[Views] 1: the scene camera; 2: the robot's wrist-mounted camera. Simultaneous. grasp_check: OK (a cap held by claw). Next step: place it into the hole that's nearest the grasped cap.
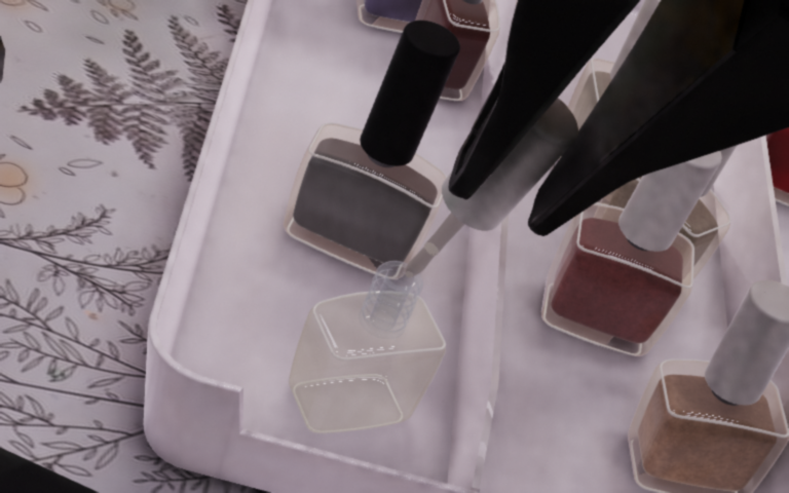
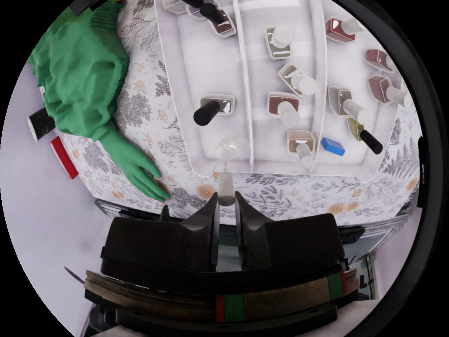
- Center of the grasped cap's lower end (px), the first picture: [409, 274]
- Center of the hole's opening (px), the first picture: [400, 276]
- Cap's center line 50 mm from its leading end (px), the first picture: [529, 136]
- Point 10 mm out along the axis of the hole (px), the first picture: [413, 245]
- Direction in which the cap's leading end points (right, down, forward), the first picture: [-0.50, 0.59, 0.64]
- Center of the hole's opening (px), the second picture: [224, 160]
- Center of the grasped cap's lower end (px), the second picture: [225, 161]
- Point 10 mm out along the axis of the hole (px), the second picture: [222, 165]
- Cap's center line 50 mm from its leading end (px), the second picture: [226, 195]
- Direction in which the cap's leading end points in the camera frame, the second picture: [-0.01, -0.63, 0.77]
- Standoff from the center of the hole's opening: 1.7 mm
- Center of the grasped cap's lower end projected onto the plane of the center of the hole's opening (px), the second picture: [225, 160]
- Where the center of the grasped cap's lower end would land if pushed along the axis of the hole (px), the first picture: [407, 279]
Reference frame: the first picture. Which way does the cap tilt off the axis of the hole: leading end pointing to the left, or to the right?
Left
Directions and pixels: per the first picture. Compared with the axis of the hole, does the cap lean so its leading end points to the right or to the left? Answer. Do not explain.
Left
